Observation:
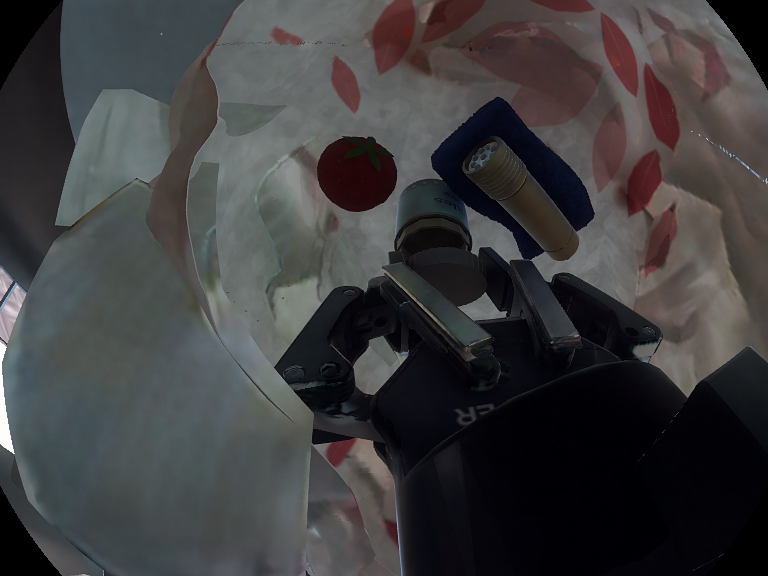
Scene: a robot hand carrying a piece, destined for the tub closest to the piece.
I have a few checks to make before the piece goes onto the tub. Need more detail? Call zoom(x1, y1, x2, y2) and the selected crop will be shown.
zoom(350, 200, 510, 360)
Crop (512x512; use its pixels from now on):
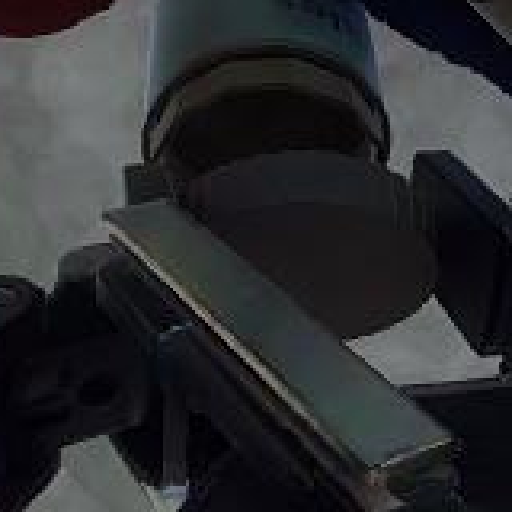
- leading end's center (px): [298, 235]
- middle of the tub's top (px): [268, 177]
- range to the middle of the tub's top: 17.2 cm
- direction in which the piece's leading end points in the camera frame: [0.08, -0.86, 0.50]
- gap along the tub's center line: 9 mm
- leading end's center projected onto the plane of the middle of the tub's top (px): [296, 199]
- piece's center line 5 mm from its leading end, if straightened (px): [300, 256]
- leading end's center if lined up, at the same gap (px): [270, 213]
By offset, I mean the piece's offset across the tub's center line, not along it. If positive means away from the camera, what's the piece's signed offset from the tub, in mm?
+6 mm
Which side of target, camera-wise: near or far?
Far.
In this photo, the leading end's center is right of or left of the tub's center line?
right
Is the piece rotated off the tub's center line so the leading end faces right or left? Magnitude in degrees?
2 deg right
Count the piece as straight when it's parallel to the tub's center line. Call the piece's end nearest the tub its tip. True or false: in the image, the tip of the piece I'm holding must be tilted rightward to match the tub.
False
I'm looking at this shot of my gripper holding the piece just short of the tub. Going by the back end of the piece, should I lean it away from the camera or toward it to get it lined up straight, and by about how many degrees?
Toward the camera, 10°
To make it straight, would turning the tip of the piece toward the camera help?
No
